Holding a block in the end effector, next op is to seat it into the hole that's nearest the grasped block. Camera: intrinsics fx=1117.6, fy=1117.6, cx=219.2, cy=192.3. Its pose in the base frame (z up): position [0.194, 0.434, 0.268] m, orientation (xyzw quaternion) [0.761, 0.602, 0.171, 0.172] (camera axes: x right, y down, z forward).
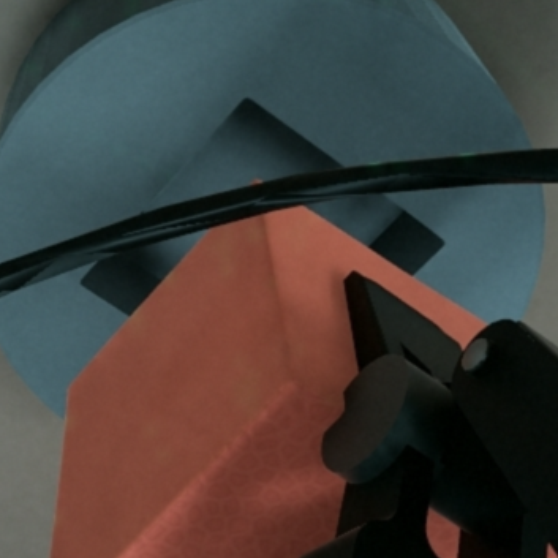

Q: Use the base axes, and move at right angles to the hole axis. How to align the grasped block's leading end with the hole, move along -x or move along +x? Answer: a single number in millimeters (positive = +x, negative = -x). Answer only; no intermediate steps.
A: 4.1
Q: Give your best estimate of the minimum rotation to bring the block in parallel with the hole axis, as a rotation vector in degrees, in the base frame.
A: [0, -1, 0]
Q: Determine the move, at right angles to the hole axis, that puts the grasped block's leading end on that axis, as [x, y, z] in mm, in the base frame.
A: [4.1, -0.5, 0.0]
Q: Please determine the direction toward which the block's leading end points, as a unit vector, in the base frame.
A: [-0.02, 0.00, -1.00]
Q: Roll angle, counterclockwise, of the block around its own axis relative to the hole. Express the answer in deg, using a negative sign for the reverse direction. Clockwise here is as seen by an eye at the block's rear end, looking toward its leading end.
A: 2
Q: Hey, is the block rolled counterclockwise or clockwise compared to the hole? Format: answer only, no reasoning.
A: counterclockwise
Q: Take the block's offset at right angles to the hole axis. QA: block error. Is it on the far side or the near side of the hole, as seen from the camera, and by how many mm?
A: Near side, 4.1 mm
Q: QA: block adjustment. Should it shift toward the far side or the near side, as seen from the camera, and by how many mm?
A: Far side, 4.1 mm
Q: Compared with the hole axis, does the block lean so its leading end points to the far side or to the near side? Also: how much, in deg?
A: near side, 1°
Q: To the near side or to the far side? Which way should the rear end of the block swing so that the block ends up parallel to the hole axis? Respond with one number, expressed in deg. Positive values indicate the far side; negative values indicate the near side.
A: -1
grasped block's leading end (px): [279, 357]
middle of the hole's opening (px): [262, 263]
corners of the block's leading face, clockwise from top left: [256, 168], [494, 327], [298, 514], [65, 387]
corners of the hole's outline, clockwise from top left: [248, 91], [447, 242], [274, 409], [77, 283]
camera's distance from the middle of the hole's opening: 26.2 cm
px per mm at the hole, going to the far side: 3.6
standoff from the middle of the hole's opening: 42.5 mm
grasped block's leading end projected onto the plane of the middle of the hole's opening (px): [261, 247]
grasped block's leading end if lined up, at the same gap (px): [281, 374]
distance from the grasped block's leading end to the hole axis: 4.1 mm
